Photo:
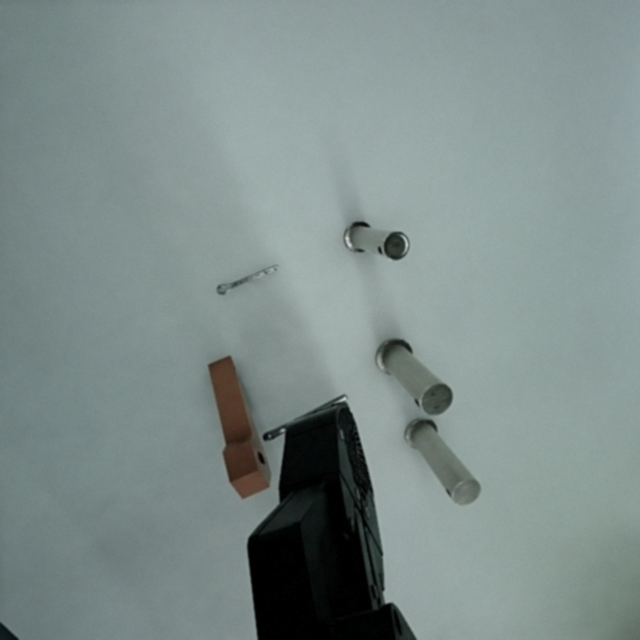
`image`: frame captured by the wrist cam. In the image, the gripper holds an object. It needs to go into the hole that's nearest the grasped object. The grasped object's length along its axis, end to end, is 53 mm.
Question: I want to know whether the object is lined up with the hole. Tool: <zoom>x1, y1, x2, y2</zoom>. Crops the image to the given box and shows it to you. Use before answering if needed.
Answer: <zoom>210, 390, 310, 490</zoom>
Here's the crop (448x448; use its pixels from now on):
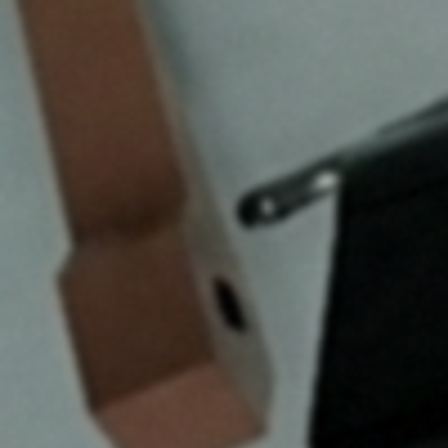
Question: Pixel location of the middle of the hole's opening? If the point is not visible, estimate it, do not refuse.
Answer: [229, 304]
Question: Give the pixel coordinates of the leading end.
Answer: [239, 219]
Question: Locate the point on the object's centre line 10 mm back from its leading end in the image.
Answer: [310, 183]
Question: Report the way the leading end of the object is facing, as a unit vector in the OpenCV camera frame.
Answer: [-0.90, 0.44, -0.07]
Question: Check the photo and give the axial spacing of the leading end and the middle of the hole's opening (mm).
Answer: 5.3 mm
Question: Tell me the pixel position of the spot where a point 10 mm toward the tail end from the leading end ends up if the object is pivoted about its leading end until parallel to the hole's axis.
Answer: [312, 187]
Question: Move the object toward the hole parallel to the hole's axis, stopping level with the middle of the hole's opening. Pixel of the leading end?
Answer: [200, 236]
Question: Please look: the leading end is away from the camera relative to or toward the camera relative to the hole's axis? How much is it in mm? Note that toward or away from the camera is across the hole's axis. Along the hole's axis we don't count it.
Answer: Can't tell exactly from this view: probably between 6.0 mm toward and 5.0 mm away. A closer look or another angle would help.
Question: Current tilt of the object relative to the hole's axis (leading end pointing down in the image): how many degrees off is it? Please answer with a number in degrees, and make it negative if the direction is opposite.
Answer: 3.2
